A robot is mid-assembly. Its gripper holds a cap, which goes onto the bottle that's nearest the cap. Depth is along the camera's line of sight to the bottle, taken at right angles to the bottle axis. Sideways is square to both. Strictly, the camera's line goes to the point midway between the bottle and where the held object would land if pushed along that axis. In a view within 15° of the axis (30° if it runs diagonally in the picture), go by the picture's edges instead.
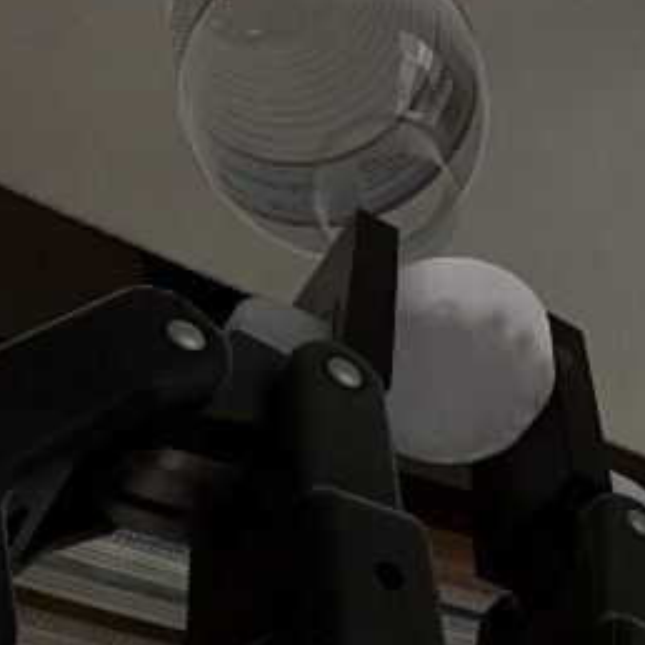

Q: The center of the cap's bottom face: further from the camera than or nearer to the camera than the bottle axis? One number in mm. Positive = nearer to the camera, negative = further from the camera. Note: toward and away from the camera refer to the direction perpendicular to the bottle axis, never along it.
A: -3.6
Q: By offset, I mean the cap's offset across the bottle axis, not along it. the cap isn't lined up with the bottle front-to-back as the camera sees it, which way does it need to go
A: forward, toward the camera
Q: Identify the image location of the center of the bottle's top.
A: (394, 216)
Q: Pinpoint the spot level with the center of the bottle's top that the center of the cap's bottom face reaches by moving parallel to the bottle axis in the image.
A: (397, 235)
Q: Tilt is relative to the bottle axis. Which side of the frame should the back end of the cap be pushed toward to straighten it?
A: Right
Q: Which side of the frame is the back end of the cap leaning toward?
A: Left
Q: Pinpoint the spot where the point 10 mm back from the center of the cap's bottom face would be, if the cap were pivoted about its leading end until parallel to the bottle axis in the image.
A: (470, 382)
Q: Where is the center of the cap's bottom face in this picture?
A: (450, 341)
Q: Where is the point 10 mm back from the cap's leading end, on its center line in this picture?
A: (451, 383)
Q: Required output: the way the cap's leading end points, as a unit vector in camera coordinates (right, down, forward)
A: [0.01, -0.46, 0.89]
